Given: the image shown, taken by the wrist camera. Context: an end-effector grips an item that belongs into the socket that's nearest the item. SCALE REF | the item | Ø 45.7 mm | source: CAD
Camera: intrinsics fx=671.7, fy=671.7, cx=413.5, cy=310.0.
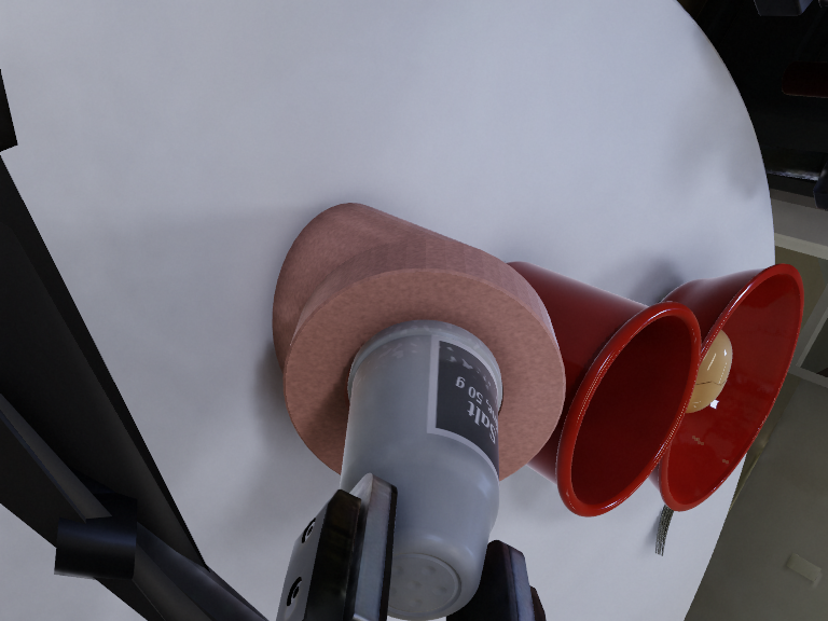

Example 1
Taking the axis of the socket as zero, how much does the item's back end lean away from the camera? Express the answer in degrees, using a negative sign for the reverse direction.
0

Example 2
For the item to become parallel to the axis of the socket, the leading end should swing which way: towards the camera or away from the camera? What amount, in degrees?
0°

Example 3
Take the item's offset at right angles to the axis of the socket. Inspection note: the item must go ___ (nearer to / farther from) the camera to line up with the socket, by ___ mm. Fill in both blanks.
Farther from, 6.1 mm

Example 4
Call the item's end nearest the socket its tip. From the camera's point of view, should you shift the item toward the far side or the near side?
The far side

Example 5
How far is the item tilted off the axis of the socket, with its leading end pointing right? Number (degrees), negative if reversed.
1

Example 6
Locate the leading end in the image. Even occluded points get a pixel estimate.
(425, 383)

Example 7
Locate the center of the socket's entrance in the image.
(423, 396)

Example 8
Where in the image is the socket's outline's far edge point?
(422, 457)

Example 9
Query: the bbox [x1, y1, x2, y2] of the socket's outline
[344, 327, 503, 457]

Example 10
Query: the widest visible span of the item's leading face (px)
151 px

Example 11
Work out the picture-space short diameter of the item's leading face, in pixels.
123 px

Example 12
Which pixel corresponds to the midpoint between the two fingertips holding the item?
(421, 533)

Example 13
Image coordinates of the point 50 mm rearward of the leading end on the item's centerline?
(418, 506)

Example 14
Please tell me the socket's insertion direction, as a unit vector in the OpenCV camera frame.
[0.02, -0.49, 0.87]

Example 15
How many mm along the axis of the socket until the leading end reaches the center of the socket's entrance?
1.6 mm

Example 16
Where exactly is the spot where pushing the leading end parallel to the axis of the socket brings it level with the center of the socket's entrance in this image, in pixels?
(425, 380)
